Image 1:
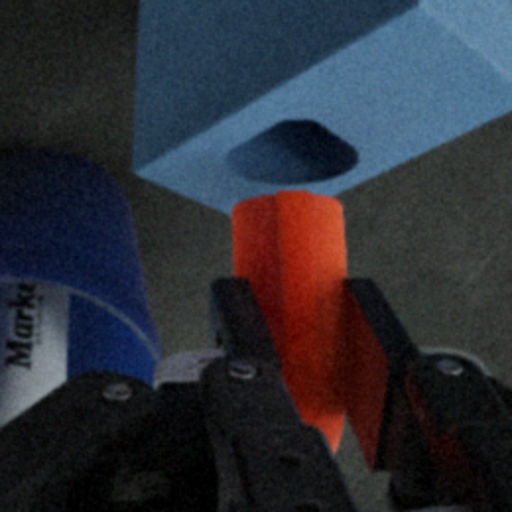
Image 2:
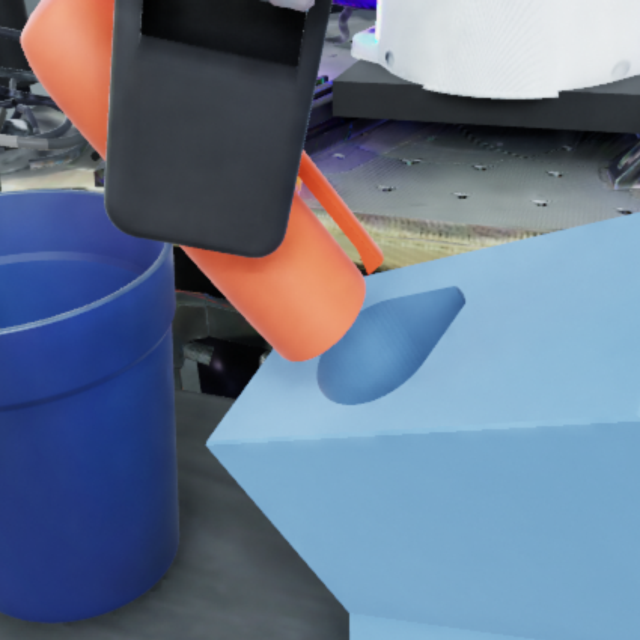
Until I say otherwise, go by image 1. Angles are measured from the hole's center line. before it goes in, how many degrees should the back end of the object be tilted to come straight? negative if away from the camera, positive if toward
+7°
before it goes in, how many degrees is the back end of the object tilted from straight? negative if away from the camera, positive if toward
-7°
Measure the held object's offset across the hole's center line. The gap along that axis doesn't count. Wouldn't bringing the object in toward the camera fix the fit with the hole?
Yes
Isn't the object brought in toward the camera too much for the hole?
No
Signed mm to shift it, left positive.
-1.7 mm
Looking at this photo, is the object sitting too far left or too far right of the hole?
It's sitting too far left.
